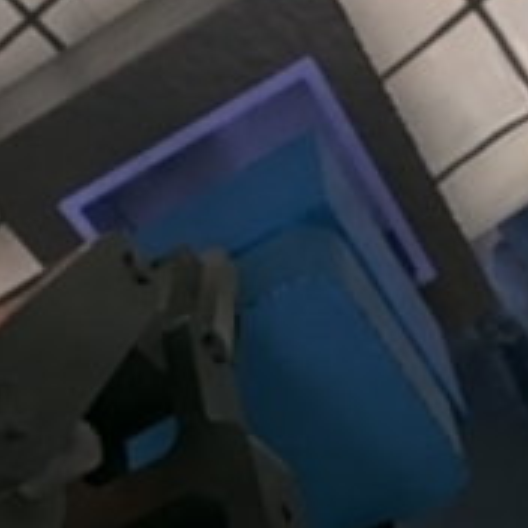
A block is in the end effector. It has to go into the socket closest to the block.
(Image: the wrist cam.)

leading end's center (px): [267, 295]
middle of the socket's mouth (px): [255, 242]
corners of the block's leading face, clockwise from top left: [85, 260], [313, 125], [440, 329], [229, 436]
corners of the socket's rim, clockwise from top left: [77, 208], [304, 75], [419, 272], [215, 379]
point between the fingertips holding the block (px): [270, 410]
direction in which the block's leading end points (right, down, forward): [-0.03, -0.52, 0.85]
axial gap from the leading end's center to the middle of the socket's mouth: 24.7 mm
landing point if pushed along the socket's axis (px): [259, 244]
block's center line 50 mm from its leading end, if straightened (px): [290, 434]
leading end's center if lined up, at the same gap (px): [263, 293]
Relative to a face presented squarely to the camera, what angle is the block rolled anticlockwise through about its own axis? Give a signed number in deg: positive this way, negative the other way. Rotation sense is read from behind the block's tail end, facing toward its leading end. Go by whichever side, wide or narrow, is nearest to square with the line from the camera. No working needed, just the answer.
+30.3
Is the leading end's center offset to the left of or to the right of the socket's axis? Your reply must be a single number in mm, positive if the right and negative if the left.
+0.9
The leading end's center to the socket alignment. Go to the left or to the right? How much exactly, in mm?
left, 0.9 mm
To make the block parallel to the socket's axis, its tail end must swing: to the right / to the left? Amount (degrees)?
right, 3.7°
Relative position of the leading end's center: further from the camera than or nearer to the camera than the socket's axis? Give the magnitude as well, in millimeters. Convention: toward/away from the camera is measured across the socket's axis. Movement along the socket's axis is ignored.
further, 0.7 mm
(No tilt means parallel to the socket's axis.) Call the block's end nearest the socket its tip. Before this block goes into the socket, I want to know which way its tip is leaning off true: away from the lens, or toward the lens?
Away from the lens
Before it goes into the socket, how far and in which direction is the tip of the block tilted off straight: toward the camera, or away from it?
3.2° away from the camera
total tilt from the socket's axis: 4.9°
